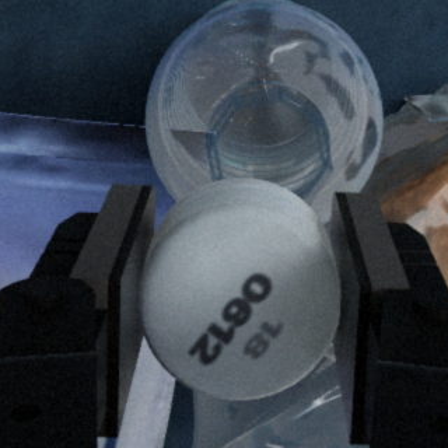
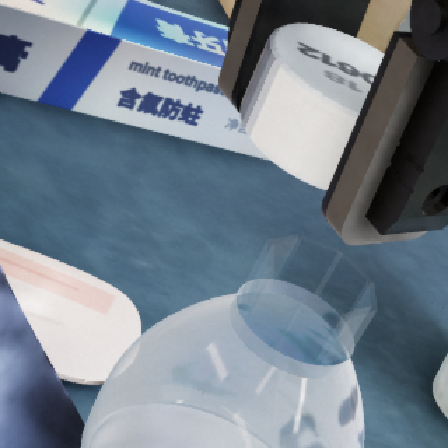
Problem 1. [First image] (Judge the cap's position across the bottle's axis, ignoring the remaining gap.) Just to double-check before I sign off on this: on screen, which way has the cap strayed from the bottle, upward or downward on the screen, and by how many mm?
Downward, 12.6 mm

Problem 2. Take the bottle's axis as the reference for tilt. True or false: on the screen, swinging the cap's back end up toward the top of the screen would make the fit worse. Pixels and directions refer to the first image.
False

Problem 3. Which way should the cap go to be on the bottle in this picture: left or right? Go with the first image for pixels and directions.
right

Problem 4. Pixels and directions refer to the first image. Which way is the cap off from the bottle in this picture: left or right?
left
